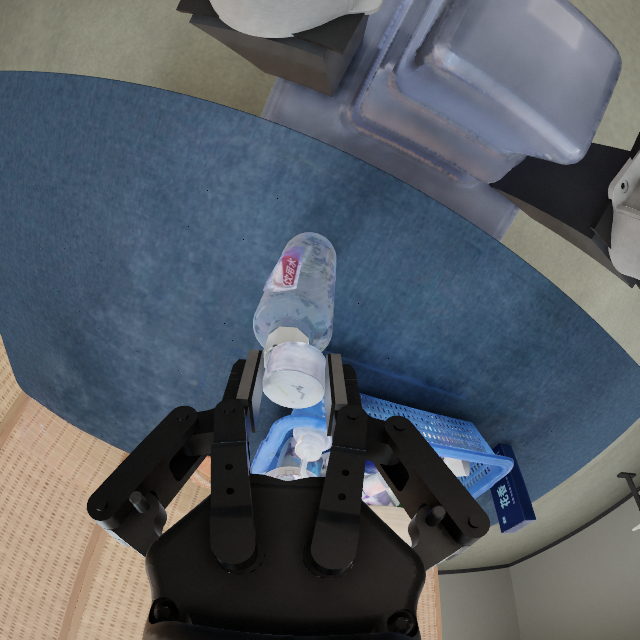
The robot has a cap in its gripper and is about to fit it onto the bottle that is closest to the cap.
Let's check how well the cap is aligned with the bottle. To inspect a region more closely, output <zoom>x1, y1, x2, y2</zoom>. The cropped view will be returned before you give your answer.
<zoom>260, 290, 370, 400</zoom>
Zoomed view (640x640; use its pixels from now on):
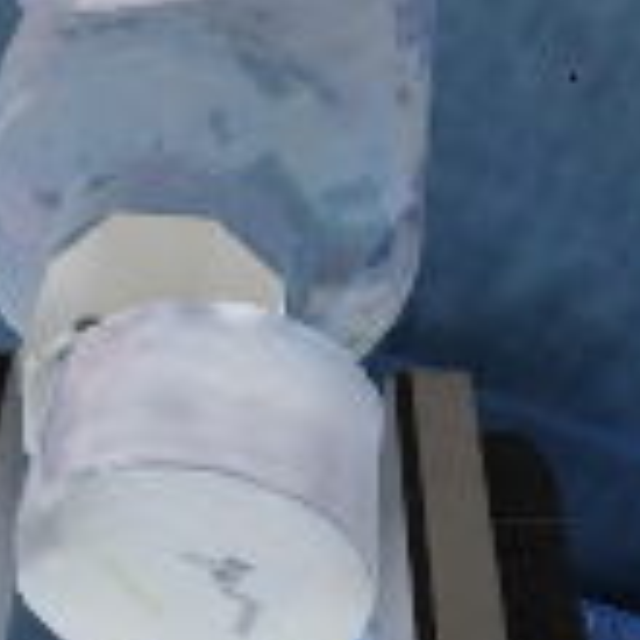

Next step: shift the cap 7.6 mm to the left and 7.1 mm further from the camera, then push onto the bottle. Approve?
No. Swing the cap's back end 6° nearer to the camera, pivoting on its leading end. Then make that move, and guide it straight on.
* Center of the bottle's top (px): (139, 419)
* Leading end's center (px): (218, 415)
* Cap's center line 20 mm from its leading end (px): (192, 578)
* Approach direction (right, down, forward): [0.06, -0.55, 0.83]
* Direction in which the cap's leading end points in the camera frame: [0.07, -0.64, 0.77]
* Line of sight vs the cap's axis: 48°
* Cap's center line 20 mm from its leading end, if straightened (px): (192, 562)
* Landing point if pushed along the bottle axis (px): (224, 383)
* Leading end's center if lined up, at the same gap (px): (131, 452)
